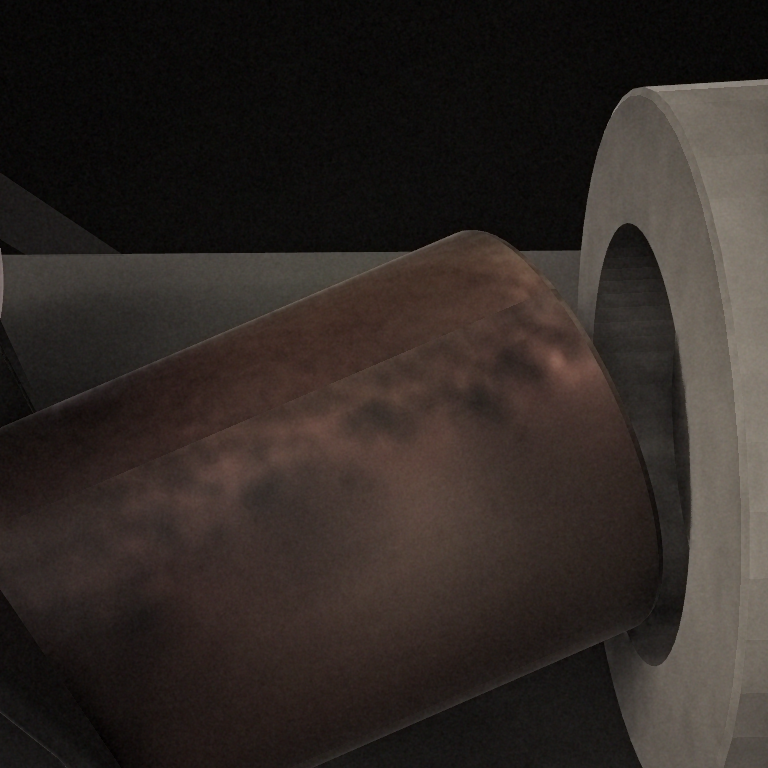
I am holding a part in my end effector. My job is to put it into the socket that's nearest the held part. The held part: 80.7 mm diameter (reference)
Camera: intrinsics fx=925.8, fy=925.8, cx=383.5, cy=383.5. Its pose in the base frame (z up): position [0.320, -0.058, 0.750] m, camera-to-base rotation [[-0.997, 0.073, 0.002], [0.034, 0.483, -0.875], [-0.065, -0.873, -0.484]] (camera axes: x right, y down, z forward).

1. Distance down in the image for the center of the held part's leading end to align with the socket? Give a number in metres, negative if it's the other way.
0.0032

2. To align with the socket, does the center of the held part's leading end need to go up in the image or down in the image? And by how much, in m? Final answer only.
Down, 0.0032 m

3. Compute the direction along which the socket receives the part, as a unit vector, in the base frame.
[-1.00, 0.06, 0.00]

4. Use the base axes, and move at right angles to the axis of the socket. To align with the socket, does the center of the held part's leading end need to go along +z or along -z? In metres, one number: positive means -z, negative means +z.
0.0016

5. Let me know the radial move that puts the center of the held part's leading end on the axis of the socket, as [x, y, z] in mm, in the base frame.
[0.2, 3.3, -1.6]

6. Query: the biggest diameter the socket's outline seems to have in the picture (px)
442 px

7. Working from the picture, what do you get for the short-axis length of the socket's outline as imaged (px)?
95 px

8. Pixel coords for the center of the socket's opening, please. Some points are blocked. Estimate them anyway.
(630, 441)

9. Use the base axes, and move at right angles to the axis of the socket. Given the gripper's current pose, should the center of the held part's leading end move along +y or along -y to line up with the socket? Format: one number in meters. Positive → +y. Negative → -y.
0.0033

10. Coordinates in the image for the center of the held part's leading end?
(535, 428)

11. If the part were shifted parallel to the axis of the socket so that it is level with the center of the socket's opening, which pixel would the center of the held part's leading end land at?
(626, 424)

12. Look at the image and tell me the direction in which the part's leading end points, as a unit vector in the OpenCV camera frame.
[0.90, -0.36, 0.22]

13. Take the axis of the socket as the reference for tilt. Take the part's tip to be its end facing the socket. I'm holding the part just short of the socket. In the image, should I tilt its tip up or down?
Down

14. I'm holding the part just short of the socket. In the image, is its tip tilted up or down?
Up

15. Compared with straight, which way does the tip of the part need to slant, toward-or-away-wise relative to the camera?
Toward the camera

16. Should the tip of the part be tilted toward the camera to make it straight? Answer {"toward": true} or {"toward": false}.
{"toward": true}

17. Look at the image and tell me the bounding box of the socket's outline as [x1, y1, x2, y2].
[591, 223, 690, 664]

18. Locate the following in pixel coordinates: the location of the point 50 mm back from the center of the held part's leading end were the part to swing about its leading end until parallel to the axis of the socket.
(278, 439)
